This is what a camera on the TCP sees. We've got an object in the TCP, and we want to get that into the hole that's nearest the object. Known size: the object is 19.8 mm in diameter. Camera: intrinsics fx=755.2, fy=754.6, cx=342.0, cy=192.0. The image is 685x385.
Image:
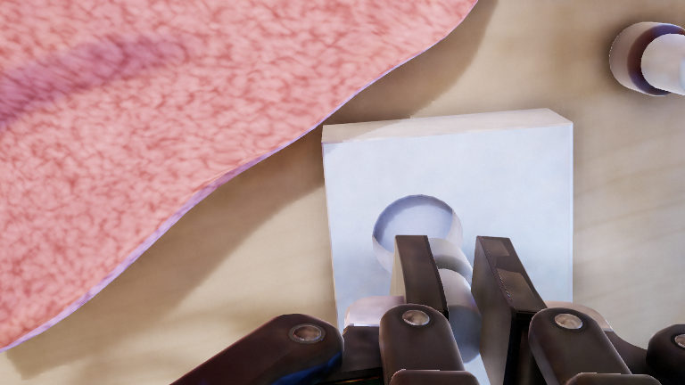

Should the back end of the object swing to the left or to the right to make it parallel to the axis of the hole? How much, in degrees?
left, 0.4 degrees

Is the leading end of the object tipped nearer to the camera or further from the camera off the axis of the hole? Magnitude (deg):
further, 1.4 degrees

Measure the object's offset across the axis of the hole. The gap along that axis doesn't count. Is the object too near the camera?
No

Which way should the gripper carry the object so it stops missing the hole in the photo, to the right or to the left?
It should carry it to the left.
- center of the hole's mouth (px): [417, 238]
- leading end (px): [431, 271]
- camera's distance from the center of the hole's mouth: 21.3 cm
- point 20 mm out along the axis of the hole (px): [425, 263]
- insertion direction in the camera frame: [-0.01, -0.26, 0.97]
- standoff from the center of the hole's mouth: 10 mm
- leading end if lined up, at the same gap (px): [421, 250]
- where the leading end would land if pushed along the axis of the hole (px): [427, 258]
